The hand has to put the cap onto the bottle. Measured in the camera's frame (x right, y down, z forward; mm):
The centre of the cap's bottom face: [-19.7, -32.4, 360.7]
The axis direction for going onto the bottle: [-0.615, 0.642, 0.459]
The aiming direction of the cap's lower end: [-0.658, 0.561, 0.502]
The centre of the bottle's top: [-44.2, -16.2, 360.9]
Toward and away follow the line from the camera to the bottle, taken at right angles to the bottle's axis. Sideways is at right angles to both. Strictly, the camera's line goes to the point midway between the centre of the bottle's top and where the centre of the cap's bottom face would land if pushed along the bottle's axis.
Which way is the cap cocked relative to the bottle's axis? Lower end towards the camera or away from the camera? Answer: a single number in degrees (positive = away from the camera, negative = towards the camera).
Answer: 4
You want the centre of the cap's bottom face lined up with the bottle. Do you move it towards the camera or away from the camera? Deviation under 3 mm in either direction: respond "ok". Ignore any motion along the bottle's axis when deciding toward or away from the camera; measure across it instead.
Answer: towards
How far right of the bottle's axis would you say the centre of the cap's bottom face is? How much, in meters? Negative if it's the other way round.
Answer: 0.0081
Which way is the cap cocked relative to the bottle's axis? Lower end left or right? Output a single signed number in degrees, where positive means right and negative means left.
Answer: -5
